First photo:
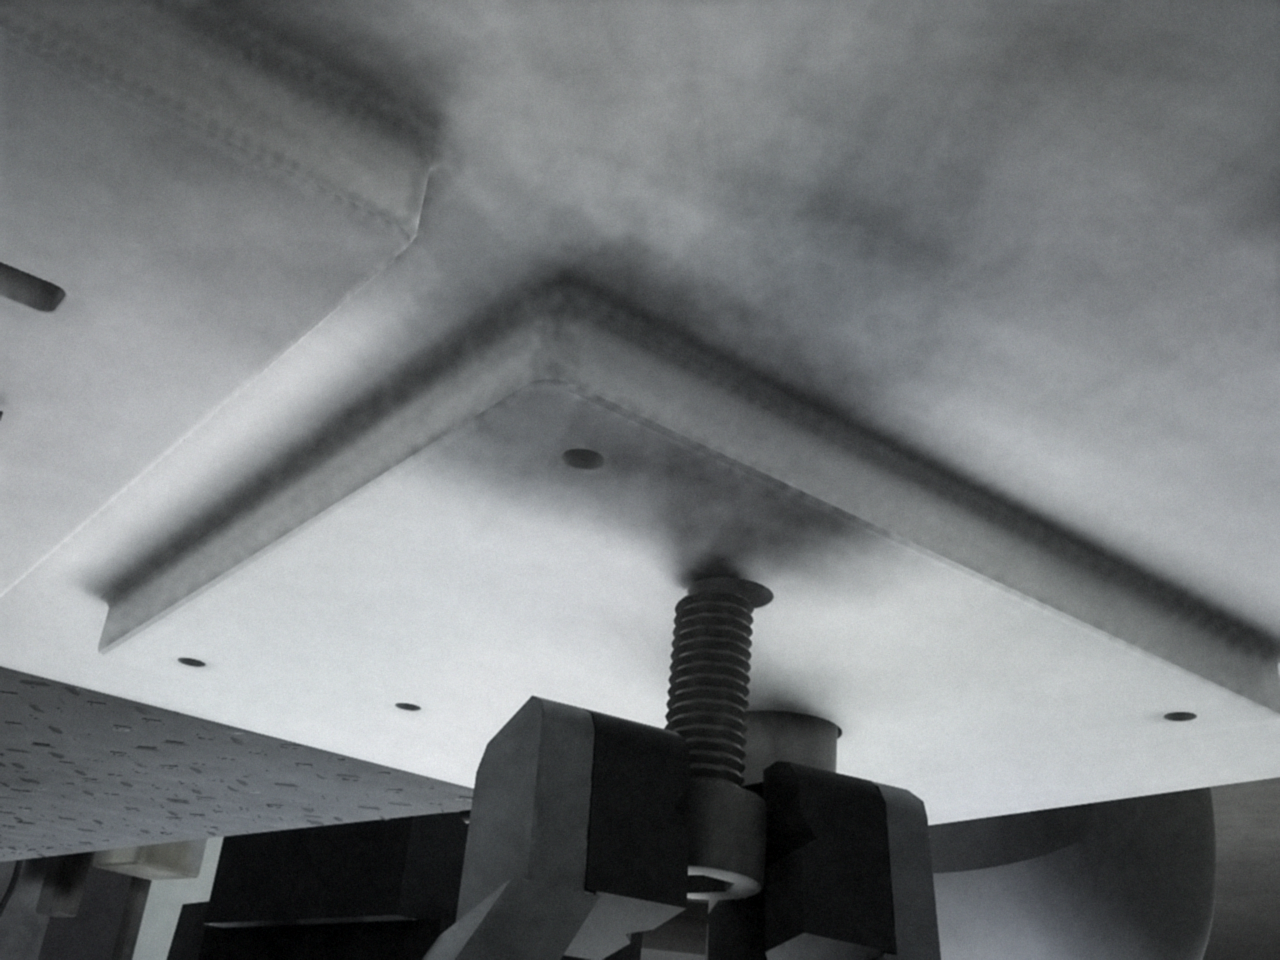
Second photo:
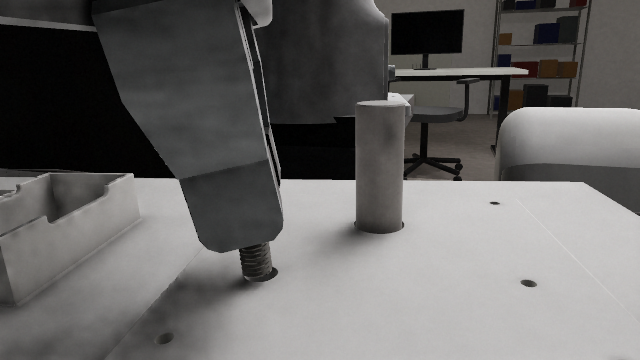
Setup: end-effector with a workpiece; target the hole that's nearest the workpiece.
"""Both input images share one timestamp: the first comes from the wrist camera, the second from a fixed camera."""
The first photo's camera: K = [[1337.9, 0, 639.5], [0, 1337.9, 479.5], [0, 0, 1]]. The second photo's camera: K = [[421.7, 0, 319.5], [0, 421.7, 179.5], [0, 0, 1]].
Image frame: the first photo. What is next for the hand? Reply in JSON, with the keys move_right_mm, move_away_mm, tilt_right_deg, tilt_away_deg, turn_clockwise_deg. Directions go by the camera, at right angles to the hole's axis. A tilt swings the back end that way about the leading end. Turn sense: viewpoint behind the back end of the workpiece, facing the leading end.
{"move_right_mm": 1.5, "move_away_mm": 1.7, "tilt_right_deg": 0, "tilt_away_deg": 4, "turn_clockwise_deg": 0}
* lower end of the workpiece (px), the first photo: (714,605)
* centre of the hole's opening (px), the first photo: (730,594)
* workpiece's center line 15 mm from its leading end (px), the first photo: (704,744)
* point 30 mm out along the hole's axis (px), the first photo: (710,887)
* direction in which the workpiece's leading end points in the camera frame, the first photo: [0.09, -0.86, 0.50]
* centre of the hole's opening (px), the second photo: (261,273)
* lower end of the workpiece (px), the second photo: (257,270)
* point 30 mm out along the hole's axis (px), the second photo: (253,166)
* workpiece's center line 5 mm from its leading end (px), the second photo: (255,254)
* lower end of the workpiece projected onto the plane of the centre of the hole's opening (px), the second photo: (258,277)
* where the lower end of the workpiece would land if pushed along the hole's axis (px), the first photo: (715,587)
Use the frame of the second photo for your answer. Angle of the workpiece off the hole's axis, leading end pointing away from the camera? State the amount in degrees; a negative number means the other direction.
+1.3
